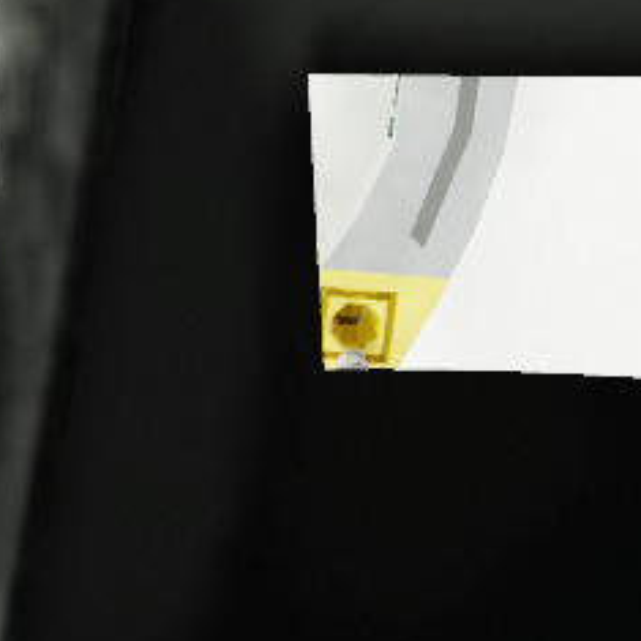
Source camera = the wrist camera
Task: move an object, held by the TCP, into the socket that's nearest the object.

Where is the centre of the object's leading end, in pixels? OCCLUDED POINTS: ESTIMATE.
[350, 355]

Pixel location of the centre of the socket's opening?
[354, 326]

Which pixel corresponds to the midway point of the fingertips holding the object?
[357, 427]

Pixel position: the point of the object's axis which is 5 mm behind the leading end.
[351, 367]

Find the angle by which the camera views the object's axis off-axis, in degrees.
34

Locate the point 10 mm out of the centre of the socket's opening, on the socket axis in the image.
[358, 342]

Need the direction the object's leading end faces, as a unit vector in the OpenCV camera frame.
[-0.02, -0.45, 0.89]

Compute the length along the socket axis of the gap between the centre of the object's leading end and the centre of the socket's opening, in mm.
7

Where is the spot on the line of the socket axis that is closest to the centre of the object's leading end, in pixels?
[357, 337]

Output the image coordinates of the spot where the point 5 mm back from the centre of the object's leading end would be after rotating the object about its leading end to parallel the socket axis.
[352, 364]

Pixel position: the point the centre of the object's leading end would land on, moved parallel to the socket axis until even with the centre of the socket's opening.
[348, 343]

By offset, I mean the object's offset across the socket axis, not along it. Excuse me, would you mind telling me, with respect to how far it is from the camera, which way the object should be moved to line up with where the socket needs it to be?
Nearer the camera

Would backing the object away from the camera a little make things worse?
Yes

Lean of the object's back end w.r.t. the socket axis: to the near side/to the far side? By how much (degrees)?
Unclear from this view: probably between 20° to the near side and 13° to the far side. A closer look or another angle would help.

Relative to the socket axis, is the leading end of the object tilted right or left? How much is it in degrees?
Can't tell exactly from this view: somewhere between 17° left and 14° right. A closer look or another angle would help.
